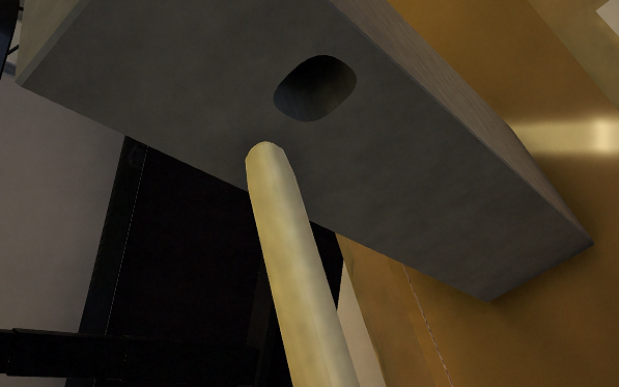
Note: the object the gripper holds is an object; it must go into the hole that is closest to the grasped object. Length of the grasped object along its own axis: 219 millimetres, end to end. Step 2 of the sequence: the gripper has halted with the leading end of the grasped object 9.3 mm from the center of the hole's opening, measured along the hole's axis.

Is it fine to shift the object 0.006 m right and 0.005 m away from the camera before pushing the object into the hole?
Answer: No. Swing the object's tail end 7° toward the camera, pivoting on its leading end. Then make that move, and slide it straight in.
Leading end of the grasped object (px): (262, 149)
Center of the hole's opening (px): (315, 90)
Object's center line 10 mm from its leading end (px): (292, 259)
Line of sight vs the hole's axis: 45°
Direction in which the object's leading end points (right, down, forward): [-0.22, -0.81, 0.54]
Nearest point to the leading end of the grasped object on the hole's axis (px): (343, 158)
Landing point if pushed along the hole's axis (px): (241, 78)
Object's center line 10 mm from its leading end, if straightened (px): (292, 251)
